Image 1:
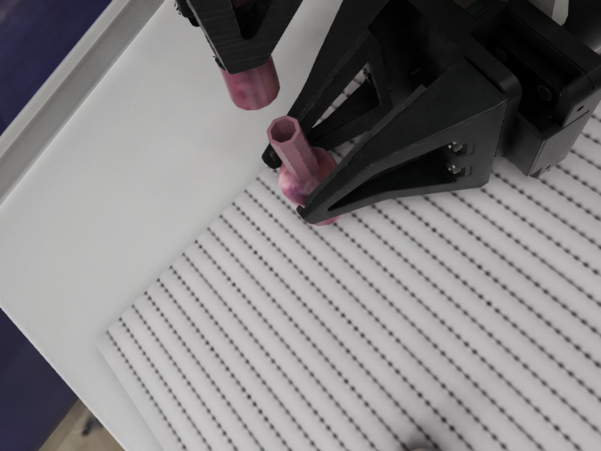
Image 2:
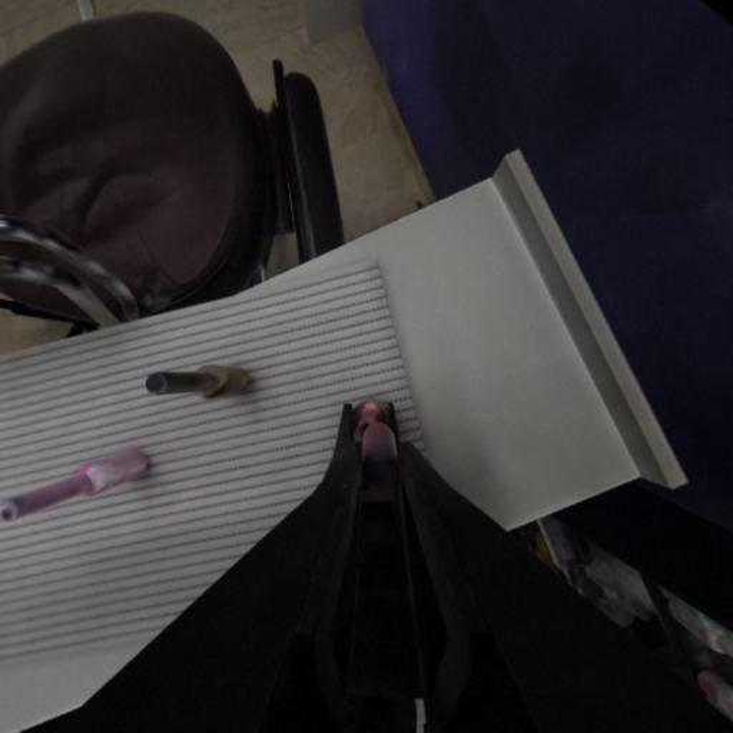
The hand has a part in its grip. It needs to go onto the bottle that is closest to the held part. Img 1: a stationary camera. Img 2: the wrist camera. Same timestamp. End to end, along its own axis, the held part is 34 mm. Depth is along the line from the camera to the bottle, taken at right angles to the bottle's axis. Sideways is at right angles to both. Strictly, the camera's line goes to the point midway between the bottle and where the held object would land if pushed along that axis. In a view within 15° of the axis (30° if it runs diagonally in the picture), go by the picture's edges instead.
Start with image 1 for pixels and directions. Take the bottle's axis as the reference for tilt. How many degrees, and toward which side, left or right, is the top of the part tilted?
9.2 degrees, right
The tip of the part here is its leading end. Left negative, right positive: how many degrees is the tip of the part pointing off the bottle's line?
-9.2°
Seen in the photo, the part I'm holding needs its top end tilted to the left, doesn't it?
Yes
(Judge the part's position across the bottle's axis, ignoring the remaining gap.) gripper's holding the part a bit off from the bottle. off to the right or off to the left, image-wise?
to the left
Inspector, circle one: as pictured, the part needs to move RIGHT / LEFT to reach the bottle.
Right
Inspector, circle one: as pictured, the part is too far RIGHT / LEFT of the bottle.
Left
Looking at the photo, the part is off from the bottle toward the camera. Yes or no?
No
